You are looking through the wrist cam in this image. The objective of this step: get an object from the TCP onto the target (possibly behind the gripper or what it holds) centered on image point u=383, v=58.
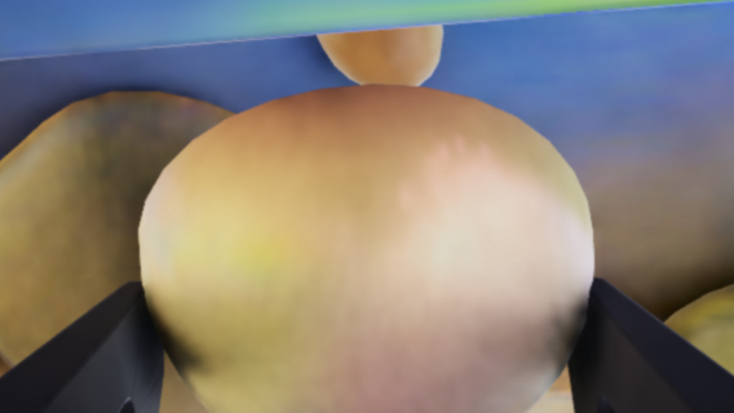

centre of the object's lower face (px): (369, 254)
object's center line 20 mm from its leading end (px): (372, 394)
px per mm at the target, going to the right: 7.0
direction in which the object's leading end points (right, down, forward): [-0.02, -0.71, 0.70]
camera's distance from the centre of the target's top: 13.3 cm
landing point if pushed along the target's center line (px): (349, 102)

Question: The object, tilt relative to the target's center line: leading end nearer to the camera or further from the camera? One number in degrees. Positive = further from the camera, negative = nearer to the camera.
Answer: -1

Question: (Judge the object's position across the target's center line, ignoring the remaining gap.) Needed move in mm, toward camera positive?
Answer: 7.0 mm

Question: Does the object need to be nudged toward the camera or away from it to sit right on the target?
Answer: Toward it
